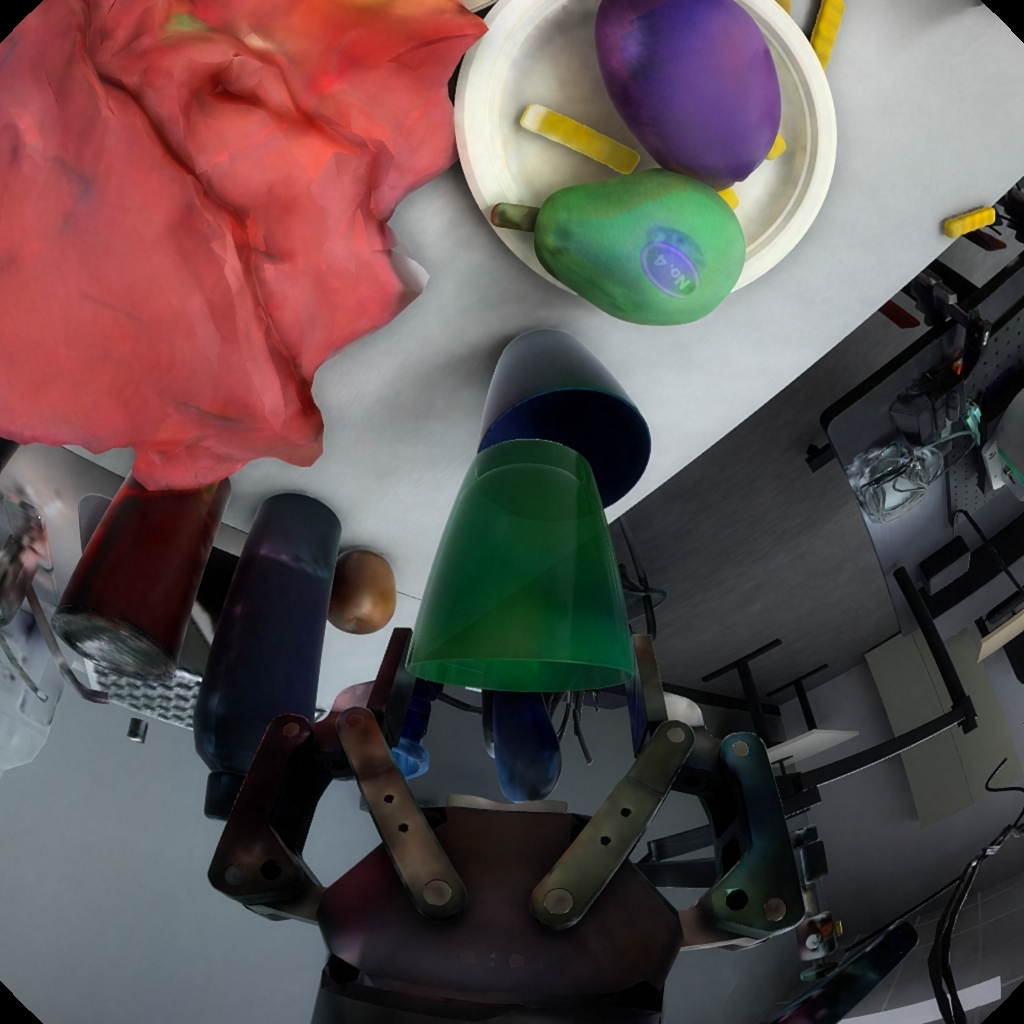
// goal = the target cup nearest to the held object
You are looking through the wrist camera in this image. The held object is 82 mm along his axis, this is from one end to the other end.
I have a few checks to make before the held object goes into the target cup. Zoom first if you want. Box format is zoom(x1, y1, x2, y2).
zoom(250, 260, 720, 730)
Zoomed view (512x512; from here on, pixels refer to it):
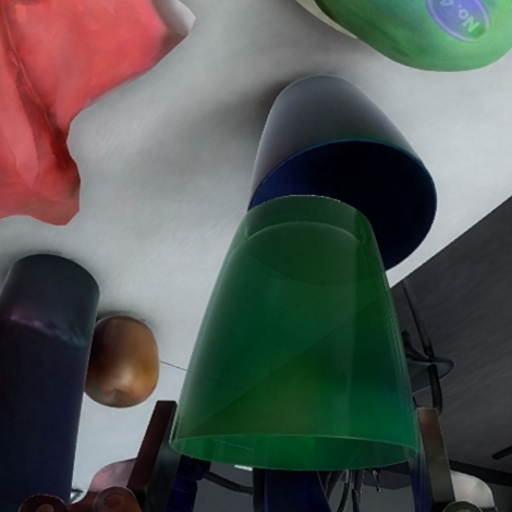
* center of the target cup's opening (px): [344, 219]
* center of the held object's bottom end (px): [305, 233]
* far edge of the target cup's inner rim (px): [353, 279]
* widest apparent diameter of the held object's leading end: 135 px
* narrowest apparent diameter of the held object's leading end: 73 px
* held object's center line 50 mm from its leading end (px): [302, 361]
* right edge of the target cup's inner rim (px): [435, 203]
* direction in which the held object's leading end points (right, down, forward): [0.04, -0.88, 0.47]
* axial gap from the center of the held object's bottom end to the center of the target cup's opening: 12 mm
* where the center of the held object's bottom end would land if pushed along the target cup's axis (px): [301, 212]
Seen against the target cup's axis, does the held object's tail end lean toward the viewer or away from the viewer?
away
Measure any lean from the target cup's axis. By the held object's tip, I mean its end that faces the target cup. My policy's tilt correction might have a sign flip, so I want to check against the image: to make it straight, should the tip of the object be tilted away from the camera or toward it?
The tip should be tilted away from the camera.
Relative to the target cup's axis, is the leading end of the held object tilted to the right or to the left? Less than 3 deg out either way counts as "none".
right
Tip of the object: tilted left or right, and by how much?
Right by 9°
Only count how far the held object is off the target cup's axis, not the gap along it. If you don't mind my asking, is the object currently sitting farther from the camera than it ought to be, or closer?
closer
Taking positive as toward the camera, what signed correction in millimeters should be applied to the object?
-8 mm
